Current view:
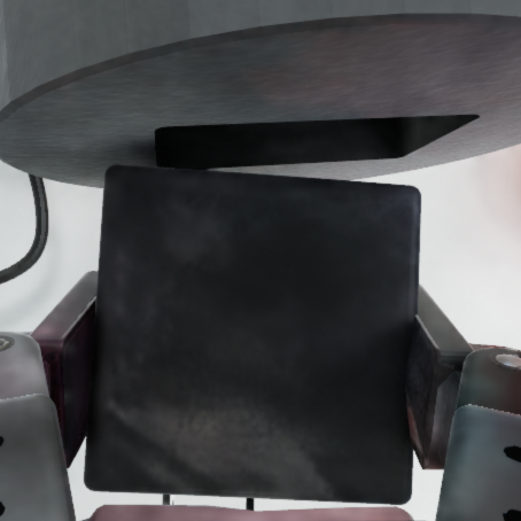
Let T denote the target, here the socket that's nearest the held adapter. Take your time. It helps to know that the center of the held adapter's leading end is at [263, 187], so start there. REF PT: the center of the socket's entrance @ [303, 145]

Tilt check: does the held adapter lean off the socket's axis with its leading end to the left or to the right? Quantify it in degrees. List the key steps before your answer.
Leading end at [263, 187]
50 mm back along its center line: [246, 434]
If it were straight, that would be at [286, 432]
The difference has a component of 40.2 px to the left
At about 4.96 px/mm, that's 40.2 / 4.96 = 8.1 mm
Its tail end leans asin(8.1 / 50) = 9° that way, so its leading end points to the right
Final answer: right, 9 degrees
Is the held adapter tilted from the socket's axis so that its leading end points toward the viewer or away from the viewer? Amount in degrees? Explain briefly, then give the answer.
If it were straight, the held adapter would be seen about 82° from end-on
It's seen about 81° from end-on
Its tail end leans 82 - 81 = 1° toward the viewer, so its leading end points away from the viewer
Final answer: away, 1 degree
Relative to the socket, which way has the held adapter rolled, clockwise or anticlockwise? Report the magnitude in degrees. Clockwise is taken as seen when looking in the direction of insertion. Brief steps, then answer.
Across its leading end, its midline runs from [125, 177] to [398, 198]
Matched to the socket, that would run from [123, 173] to [392, 200]
So it's rolled about 8° anticlockwise
Final answer: anticlockwise, 8 degrees
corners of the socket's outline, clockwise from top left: [154, 127], [487, 113], [400, 158], [155, 171]
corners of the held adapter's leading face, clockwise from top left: [104, 158], [425, 184], [378, 208], [141, 190]
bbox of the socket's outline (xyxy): [154, 113, 487, 171]
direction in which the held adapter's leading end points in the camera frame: [0.07, -1.00, 0.07]
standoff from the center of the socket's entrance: 7.5 mm
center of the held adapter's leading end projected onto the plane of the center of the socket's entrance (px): [260, 152]
